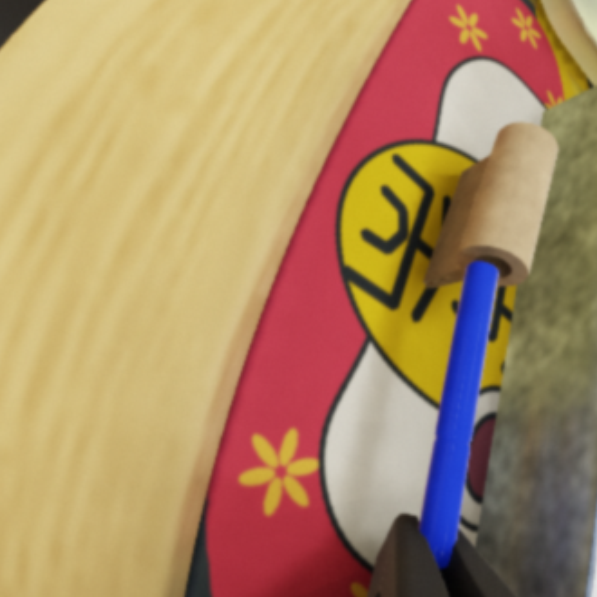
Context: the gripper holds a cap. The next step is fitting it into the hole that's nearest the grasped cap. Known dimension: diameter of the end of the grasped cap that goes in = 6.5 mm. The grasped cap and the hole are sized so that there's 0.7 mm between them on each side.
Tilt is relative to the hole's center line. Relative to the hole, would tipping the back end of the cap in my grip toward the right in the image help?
No

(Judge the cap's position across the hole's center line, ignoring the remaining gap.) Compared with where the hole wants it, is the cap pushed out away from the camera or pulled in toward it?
Pulled in

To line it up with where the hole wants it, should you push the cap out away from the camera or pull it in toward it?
Push out

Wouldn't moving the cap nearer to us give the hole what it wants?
No

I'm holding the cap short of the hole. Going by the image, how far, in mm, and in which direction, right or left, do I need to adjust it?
1.7 mm, right

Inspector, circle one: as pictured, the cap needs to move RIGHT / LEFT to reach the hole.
Right

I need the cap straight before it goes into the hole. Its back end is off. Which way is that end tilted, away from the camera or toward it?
Away from the camera.

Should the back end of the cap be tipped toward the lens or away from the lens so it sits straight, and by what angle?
Toward the lens, 3°

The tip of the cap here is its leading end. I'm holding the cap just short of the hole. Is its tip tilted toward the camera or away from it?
Toward the camera.
